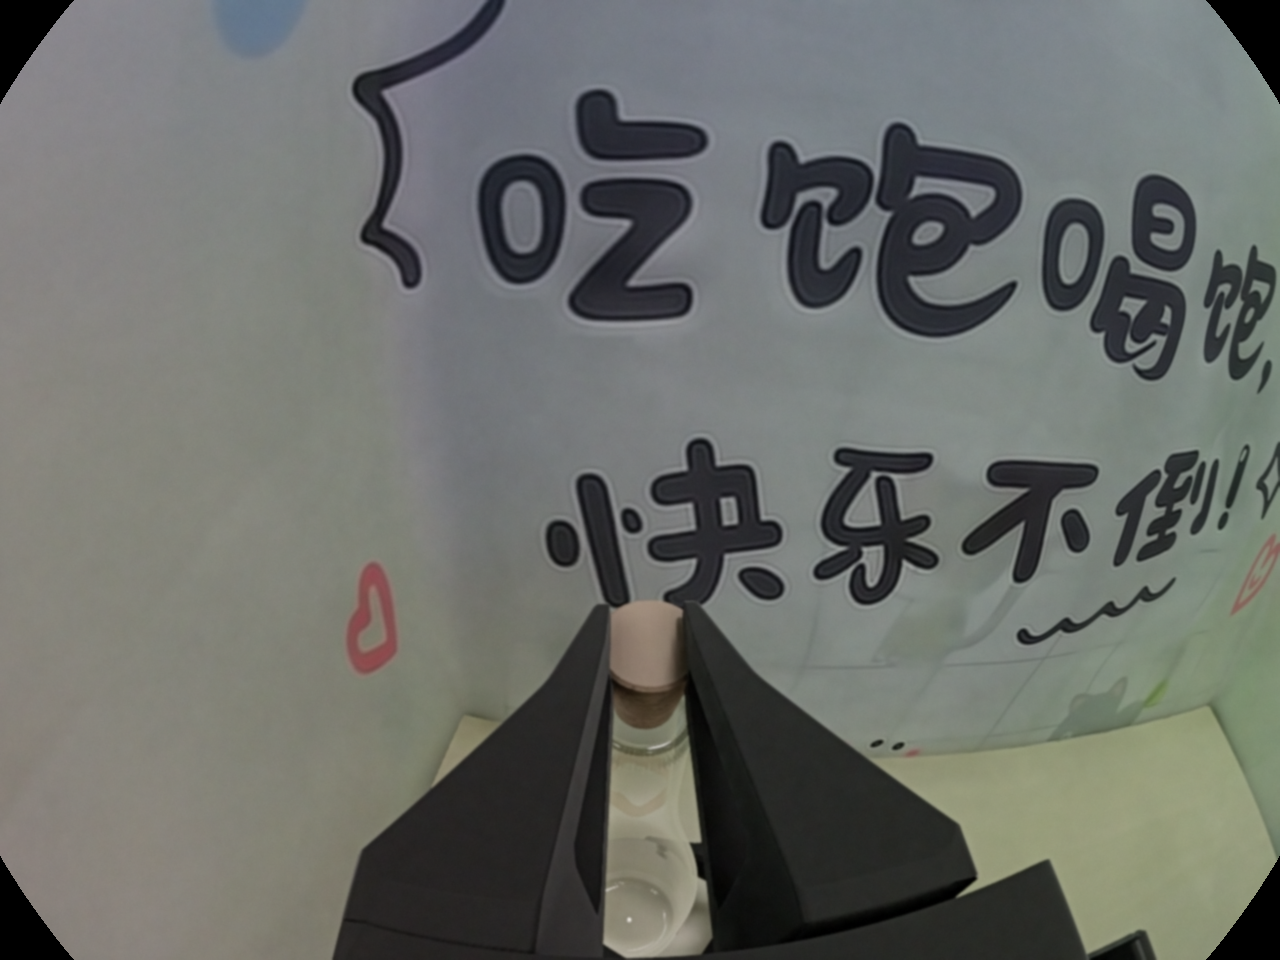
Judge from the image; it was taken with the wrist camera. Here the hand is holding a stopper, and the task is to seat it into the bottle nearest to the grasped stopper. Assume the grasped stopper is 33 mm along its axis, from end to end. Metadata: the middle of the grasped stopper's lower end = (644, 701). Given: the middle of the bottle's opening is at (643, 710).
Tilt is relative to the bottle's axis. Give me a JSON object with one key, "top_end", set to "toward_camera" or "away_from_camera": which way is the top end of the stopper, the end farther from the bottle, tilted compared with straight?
{"top_end": "toward_camera"}
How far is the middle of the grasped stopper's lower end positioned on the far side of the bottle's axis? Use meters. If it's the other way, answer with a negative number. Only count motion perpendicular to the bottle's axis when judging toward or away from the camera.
0.001
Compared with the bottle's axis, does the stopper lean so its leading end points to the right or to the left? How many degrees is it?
0.9° left
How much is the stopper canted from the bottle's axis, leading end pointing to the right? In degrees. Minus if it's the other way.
-0.9
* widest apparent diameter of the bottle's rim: 82 px
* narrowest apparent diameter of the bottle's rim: 65 px
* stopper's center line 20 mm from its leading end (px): (647, 669)
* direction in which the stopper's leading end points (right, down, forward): [-0.03, 0.73, 0.68]
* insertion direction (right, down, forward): [-0.03, 0.86, 0.51]
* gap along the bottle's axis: 0.003 m
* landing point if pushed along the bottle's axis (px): (644, 707)
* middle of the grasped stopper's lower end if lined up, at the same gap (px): (643, 704)
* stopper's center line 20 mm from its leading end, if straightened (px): (647, 654)
